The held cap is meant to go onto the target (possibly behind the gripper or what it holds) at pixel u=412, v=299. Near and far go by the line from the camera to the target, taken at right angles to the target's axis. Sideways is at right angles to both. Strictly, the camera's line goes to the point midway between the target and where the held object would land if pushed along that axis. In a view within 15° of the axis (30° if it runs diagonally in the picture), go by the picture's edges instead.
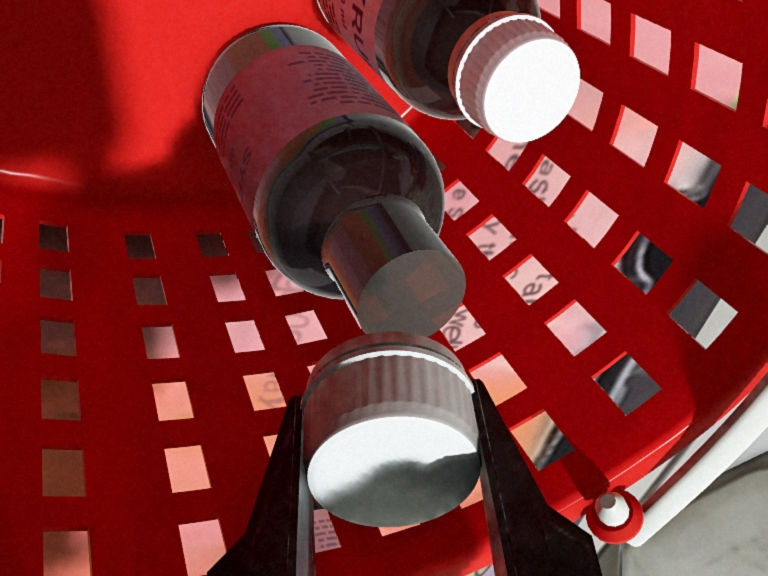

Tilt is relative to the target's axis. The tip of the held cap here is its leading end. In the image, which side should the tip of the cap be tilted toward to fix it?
Left
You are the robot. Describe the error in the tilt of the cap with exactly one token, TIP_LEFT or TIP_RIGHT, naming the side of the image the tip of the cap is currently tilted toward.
TIP_RIGHT
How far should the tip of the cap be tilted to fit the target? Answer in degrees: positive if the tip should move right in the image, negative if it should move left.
-17°
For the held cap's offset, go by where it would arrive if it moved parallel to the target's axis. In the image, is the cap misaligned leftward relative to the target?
Yes
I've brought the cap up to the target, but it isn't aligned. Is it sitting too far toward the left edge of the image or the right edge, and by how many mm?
The left edge, 12 mm
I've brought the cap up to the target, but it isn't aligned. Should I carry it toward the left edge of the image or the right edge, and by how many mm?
The right edge, 12 mm
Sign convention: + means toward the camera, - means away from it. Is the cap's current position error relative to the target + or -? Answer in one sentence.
The error is -.
